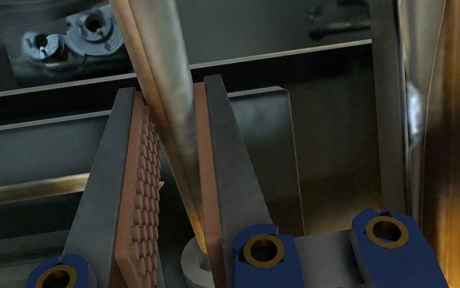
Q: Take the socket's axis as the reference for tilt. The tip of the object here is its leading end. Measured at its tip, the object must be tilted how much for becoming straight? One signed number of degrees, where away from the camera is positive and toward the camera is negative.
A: -10.6°

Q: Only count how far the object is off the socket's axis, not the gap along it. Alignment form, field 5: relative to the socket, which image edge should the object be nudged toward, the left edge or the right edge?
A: Left edge

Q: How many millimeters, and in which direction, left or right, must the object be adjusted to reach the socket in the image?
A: 2.2 mm, left

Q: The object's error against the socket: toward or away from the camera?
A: Away
